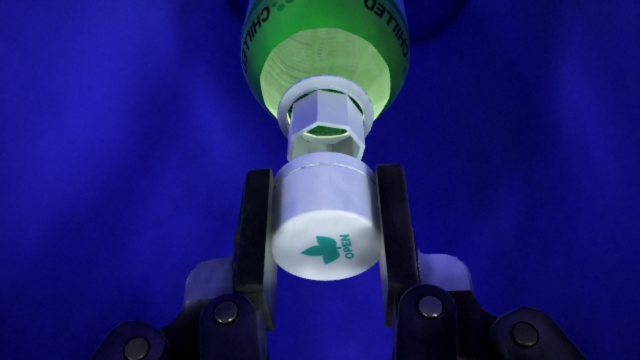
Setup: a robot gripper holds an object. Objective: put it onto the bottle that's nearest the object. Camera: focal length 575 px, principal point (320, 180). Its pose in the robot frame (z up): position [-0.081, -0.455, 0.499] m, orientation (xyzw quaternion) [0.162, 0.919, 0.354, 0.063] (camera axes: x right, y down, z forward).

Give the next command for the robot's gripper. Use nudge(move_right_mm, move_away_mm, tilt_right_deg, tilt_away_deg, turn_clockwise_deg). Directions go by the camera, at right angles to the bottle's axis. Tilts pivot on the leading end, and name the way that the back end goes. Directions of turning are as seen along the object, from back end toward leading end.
nudge(0.3, 4.4, -1, -5, 0)
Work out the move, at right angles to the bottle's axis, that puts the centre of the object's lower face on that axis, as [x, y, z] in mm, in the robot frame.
[1.2, 4.2, 0.0]
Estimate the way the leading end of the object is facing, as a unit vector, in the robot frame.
[-0.01, -0.08, -1.00]
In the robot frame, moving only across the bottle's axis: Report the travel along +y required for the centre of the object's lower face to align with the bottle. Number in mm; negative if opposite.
4.2
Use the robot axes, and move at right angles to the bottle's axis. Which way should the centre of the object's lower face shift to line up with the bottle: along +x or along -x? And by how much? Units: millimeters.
+x, 1.2 mm
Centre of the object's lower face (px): (325, 189)
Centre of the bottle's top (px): (325, 152)
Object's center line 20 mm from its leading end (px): (327, 247)
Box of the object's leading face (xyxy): [271, 150, 378, 223]
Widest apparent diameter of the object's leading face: 107 px
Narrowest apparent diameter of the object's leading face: 72 px
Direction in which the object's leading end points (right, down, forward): [-0.02, -0.73, 0.69]
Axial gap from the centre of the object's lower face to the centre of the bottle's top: 21.2 mm
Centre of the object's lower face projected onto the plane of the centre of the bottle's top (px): (324, 141)
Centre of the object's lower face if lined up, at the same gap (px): (326, 200)
